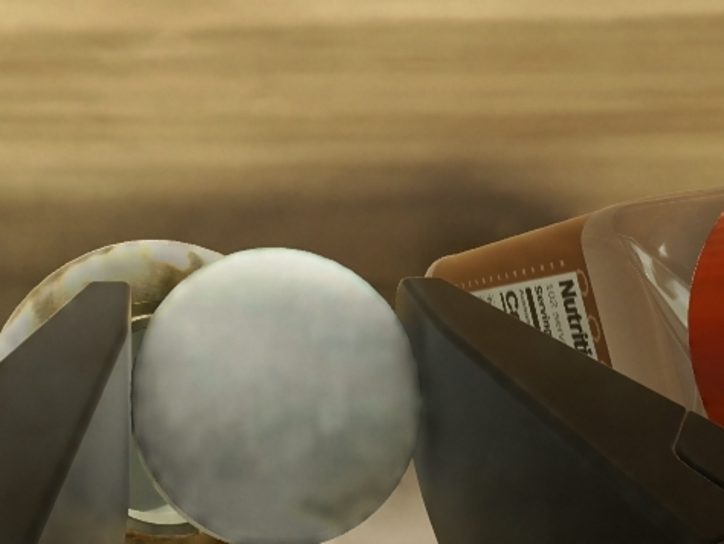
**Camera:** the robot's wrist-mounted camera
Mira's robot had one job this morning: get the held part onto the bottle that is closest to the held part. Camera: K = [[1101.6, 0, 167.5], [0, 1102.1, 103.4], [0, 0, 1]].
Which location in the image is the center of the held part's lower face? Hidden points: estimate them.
(266, 400)

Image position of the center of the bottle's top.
(168, 422)

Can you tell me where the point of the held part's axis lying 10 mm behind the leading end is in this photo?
(275, 393)

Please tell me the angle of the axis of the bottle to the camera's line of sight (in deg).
5

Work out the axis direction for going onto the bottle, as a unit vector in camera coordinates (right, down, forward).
[-0.08, 0.23, 0.97]

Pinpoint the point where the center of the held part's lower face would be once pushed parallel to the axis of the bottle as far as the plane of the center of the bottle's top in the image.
(260, 399)

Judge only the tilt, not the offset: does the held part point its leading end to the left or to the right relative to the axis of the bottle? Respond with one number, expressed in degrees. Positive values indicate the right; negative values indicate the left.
4

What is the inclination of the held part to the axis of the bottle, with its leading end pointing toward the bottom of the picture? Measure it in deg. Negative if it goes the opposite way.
5

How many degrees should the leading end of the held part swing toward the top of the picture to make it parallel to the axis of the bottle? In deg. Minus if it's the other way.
5

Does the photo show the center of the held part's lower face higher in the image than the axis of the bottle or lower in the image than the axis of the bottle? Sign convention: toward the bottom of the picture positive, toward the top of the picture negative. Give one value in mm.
-2.3

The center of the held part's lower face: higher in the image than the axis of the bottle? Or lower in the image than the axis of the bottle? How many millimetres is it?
2.3 mm higher
